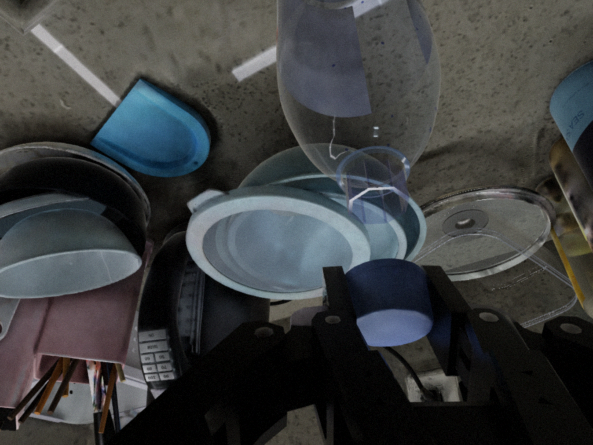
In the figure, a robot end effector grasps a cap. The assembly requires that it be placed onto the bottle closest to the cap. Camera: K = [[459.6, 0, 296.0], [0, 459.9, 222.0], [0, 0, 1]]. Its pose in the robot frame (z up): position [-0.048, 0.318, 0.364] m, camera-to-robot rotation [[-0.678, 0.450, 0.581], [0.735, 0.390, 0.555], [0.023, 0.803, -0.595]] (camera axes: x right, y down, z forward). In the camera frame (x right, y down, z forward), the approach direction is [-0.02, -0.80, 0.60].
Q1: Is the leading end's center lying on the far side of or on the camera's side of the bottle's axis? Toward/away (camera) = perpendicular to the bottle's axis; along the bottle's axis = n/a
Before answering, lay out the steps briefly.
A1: Leading end at (382, 281), bottle at (378, 206)
Gap along the axis ≈ 31.2 mm
Pushed straight on, it lands at (372, 213)
Its miss has a component of 5.5 px away from the camera
Scale that way ≈ 1.53 px/mm
Offset = 5.5 / 1.53 = 3.6 mm
So: far side
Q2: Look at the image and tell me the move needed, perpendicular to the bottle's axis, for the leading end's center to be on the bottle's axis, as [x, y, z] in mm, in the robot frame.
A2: [-4.2, -1.5, 0.0]
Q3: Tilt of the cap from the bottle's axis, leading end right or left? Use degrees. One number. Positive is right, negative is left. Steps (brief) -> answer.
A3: Leading end at (382, 281)
10 mm back along its center line: (386, 306)
If it were straight, that would be at (386, 307)
The difference has a component of 0.3 px left
At about 2.93 px/mm, that's 0.3 / 2.93 = 0.1 mm
Its tail end leans asin(0.1 / 10) = 1° that way, so its leading end points right
So: 1
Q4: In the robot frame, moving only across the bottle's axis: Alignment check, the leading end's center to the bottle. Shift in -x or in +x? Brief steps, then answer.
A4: Move right ≈ 2.6 mm, along [-0.83, 0.56, 0.00]
Move away from the camera ≈ -3.6 mm, along [0.56, 0.83, 0.00]
x: 2.6 × -0.83 + -3.6 × 0.56 = -4.2 mm
So: -x
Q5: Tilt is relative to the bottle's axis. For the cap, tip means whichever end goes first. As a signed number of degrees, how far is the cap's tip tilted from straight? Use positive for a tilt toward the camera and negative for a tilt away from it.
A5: -3°
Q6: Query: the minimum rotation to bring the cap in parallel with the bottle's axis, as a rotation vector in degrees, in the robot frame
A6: [-3, 1, 0]
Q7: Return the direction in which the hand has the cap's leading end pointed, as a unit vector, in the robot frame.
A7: [0.02, 0.05, -1.00]
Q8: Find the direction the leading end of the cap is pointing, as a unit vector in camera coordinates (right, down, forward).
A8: [0.00, -0.78, 0.63]
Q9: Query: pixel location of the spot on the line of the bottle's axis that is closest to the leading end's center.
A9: (389, 275)
